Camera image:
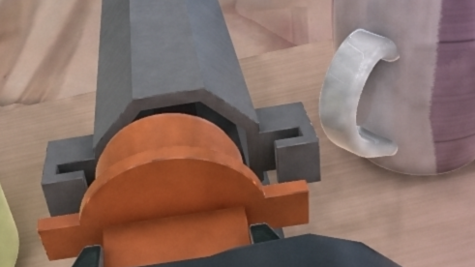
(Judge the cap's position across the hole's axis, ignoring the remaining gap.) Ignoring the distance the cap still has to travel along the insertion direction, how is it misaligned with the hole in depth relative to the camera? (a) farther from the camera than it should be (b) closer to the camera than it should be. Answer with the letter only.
b

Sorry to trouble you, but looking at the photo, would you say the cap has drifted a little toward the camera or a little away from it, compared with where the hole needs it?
toward

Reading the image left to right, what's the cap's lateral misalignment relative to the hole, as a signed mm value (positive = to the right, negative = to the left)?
-3.2 mm

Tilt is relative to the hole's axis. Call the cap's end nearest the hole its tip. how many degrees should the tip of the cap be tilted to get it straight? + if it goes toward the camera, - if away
-10°

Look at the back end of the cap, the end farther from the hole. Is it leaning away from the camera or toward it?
Away
